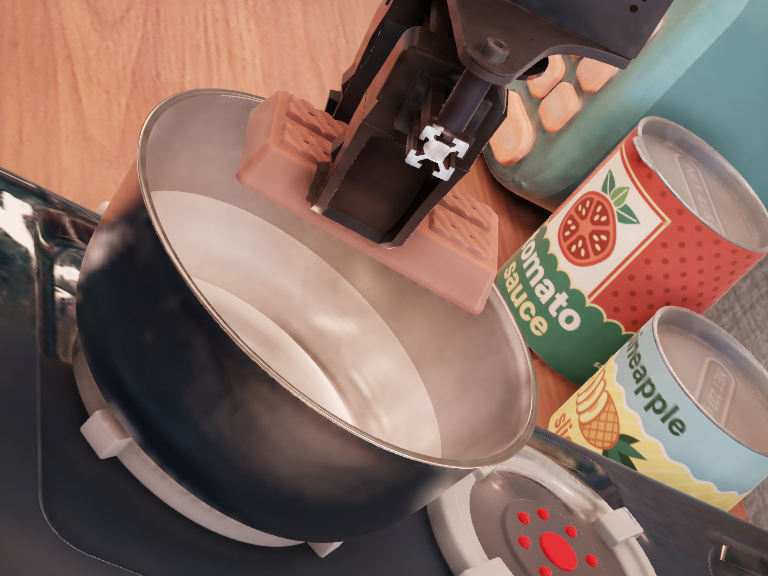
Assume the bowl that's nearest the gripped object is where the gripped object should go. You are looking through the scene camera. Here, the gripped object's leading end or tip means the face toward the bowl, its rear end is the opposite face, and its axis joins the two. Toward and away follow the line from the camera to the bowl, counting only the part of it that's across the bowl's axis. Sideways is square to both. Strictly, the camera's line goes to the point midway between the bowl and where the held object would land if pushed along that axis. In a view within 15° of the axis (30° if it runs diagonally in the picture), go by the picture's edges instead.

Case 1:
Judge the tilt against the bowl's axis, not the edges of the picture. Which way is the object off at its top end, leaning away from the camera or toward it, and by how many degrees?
Toward the camera, 2°
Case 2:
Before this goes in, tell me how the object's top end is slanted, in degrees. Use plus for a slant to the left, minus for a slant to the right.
+5°
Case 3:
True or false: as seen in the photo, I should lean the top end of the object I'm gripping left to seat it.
False
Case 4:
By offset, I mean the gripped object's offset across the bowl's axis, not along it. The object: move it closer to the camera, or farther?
Closer
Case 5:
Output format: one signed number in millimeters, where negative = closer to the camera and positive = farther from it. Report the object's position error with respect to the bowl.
16.9
